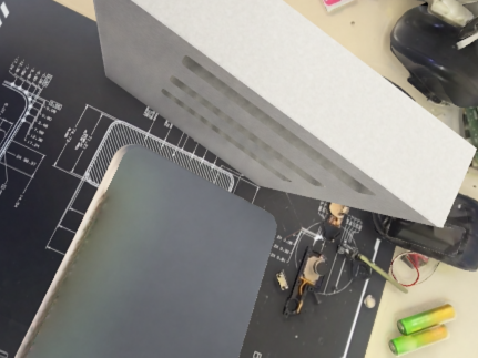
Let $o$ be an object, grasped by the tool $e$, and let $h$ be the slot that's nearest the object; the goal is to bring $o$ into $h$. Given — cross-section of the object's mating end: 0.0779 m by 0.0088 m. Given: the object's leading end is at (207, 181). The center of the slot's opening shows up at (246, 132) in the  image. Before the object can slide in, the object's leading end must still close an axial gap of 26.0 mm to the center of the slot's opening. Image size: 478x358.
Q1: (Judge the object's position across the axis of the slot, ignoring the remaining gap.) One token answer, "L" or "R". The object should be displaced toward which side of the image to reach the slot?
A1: R
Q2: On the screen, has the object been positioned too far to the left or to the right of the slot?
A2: It has been positioned too far to the left.
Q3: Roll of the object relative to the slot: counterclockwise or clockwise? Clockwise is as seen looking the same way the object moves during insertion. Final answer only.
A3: Clockwise
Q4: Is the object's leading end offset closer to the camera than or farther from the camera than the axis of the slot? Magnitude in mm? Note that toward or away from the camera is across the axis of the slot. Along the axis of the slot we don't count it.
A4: Closer, 1.6 mm
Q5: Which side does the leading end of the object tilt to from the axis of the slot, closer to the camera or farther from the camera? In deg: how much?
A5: Farther, 4 degrees
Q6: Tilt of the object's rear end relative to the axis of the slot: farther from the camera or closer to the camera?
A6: Closer
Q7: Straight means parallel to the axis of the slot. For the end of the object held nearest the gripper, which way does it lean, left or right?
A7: right
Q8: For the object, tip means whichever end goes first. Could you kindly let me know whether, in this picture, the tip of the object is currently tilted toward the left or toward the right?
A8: The tip is tilted toward the left.
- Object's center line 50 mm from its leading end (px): (155, 313)
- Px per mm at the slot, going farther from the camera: 0.6
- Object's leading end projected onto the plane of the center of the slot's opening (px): (241, 128)
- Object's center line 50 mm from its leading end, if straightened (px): (133, 296)
